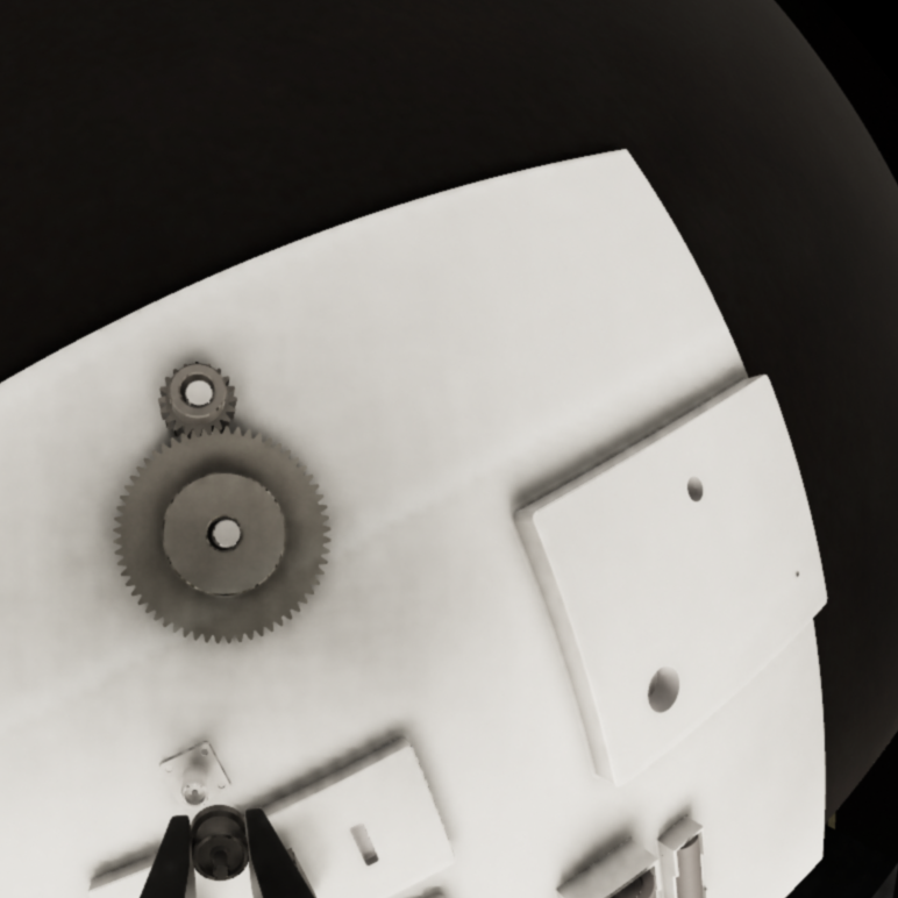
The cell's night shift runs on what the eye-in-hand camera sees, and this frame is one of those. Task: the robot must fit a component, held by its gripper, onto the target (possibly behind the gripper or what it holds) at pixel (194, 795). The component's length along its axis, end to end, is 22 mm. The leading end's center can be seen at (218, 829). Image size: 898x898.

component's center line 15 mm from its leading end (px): (220, 857)
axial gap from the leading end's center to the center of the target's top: 24.6 mm
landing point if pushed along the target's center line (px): (216, 792)
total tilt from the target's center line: 0°
